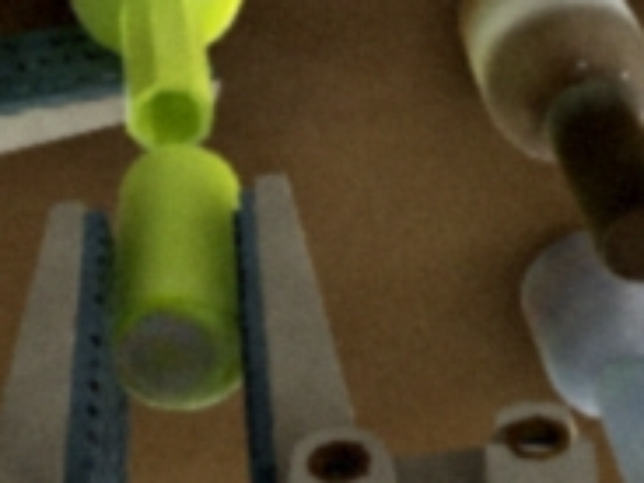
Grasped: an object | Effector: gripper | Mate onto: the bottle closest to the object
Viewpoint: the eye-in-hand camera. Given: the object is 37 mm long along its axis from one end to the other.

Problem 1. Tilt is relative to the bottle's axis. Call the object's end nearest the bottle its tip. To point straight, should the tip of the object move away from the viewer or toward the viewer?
toward
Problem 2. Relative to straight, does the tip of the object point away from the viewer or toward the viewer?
away
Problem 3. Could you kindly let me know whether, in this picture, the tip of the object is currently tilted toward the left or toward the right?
The tip is tilted toward the right.
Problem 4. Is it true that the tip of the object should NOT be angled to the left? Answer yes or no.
no
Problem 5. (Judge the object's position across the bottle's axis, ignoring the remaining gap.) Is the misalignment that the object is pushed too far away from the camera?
Yes
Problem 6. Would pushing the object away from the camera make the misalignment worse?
Yes
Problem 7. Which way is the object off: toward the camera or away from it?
Away from the camera, 3 mm.
